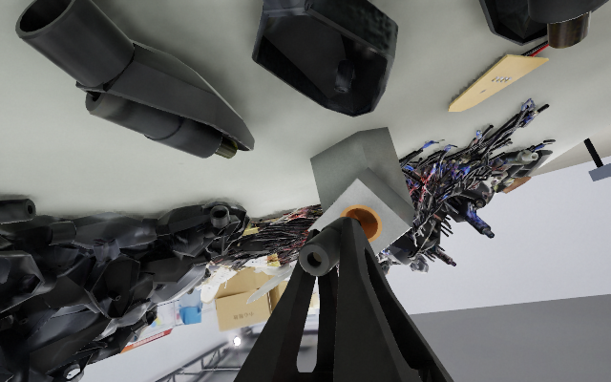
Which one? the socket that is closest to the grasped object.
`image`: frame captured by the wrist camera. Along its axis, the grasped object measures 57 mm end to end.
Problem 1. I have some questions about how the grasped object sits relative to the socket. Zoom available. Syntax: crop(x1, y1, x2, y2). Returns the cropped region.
crop(280, 170, 410, 300)
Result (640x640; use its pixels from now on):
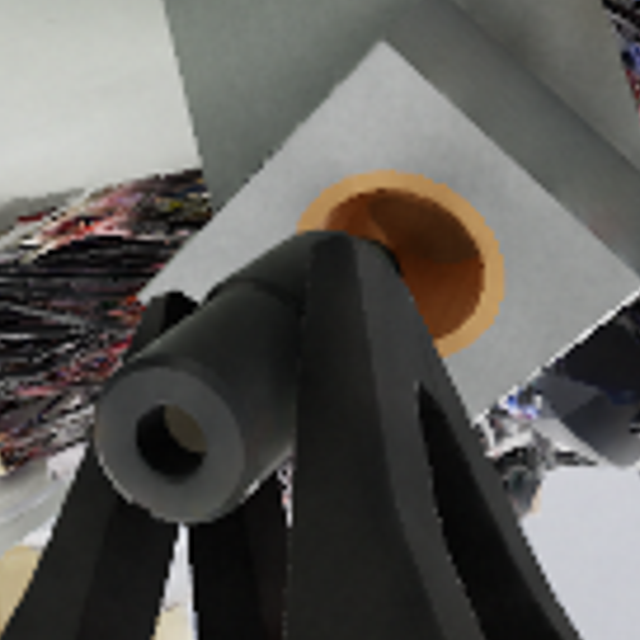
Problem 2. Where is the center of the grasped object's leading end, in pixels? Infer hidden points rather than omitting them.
(365, 273)
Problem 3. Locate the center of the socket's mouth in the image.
(394, 268)
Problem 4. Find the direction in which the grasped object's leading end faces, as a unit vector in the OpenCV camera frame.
[0.45, -0.12, 0.89]
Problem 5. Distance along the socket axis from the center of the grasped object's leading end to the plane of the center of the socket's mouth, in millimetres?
5.6 mm
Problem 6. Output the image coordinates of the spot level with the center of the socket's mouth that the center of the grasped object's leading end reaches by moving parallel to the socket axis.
(377, 255)
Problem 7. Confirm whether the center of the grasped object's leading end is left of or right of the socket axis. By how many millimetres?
2.3 mm left
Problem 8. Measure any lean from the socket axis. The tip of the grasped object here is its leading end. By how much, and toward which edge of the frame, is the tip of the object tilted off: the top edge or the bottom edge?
9° toward the bottom edge
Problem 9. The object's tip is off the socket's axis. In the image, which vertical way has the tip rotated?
Down
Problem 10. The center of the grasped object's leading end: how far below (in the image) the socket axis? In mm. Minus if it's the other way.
-1.2
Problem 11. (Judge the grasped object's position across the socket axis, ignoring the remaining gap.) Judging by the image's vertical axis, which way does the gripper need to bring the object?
Down
